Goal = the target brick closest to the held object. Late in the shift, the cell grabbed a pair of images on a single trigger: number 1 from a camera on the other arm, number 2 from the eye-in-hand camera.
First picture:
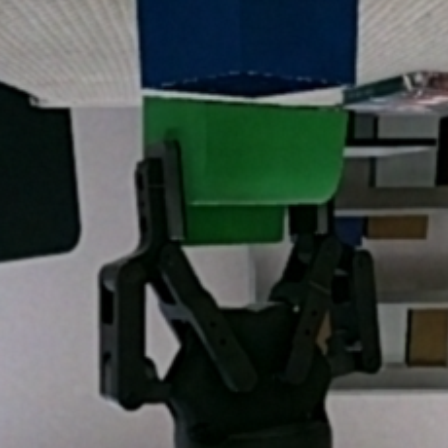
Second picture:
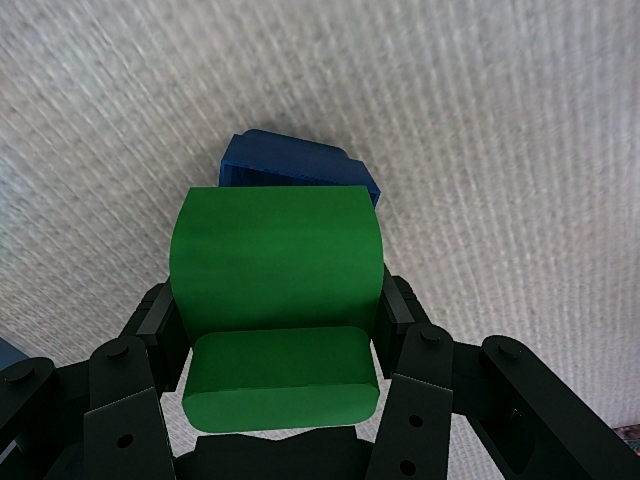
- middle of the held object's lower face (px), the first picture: [242, 102]
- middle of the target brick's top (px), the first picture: [247, 87]
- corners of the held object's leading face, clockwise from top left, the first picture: [142, 95], [269, 103], [349, 111], [207, 102]
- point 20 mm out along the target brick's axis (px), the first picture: [248, 140]
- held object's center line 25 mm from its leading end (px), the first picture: [239, 168]
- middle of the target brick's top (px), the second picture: [289, 244]
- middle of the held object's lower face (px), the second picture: [283, 252]
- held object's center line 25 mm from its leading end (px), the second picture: [282, 298]
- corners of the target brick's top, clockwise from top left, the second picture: [221, 159], [381, 191], [339, 308], [207, 291]
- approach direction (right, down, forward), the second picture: [-0.09, -0.52, 0.85]
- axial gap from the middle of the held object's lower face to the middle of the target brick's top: 5.8 mm
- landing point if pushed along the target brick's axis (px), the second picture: [283, 245]
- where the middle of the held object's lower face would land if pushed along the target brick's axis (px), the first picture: [242, 87]
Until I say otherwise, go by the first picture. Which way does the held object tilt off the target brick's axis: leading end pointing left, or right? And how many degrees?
4° right
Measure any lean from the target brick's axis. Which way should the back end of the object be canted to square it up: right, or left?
It should be canted right.
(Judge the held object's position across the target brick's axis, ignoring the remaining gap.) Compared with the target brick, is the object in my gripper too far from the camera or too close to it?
It's too close to the camera.
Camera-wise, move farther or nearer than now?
Farther
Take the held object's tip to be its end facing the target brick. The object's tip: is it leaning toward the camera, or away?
toward
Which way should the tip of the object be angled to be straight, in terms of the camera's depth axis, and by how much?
Away from the camera, 7°
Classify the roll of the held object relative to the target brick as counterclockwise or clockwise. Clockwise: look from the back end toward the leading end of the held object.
counterclockwise
